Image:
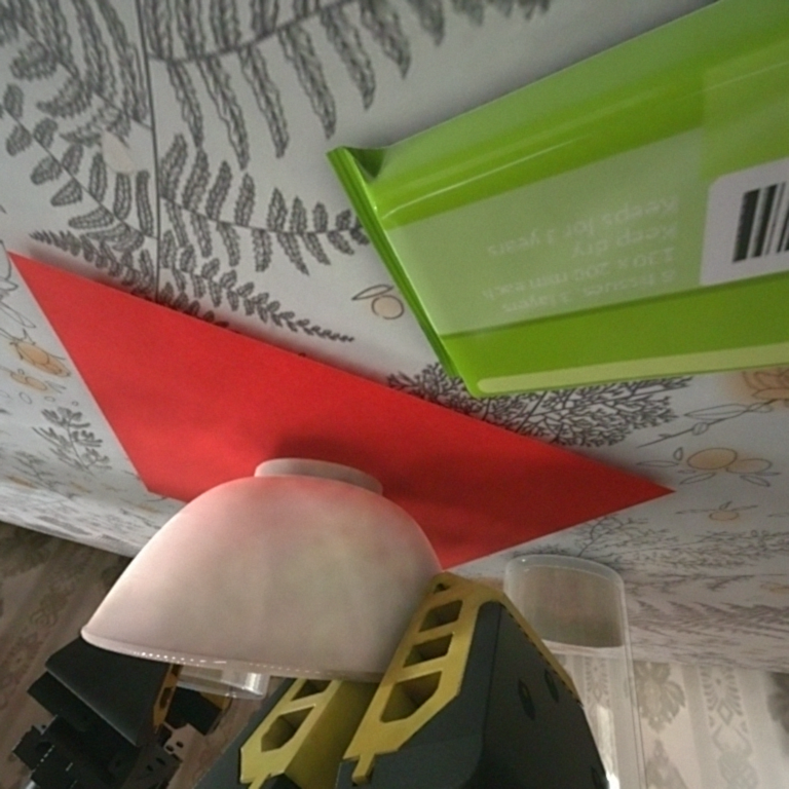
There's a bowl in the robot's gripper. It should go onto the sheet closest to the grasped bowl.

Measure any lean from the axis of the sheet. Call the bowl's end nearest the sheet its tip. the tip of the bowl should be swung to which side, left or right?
right

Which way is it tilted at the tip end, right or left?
left

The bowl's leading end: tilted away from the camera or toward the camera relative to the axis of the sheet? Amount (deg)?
toward, 4.8 degrees

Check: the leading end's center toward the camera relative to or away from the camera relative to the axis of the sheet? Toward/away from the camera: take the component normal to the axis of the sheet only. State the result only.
toward

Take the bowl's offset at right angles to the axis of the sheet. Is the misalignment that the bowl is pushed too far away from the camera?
No

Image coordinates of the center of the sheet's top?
x=325, y=491

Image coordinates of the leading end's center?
x=320, y=480

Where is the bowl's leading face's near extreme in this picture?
x=326, y=461

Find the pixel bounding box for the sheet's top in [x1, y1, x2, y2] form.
[4, 247, 679, 574]

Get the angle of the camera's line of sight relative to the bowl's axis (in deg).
74.7 degrees

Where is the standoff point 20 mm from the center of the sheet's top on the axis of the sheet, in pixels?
x=312, y=534

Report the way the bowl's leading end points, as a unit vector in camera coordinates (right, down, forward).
[0.10, -0.88, 0.47]

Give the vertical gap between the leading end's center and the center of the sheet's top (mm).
6.3 mm

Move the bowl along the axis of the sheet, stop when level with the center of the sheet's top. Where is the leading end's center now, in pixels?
x=325, y=465
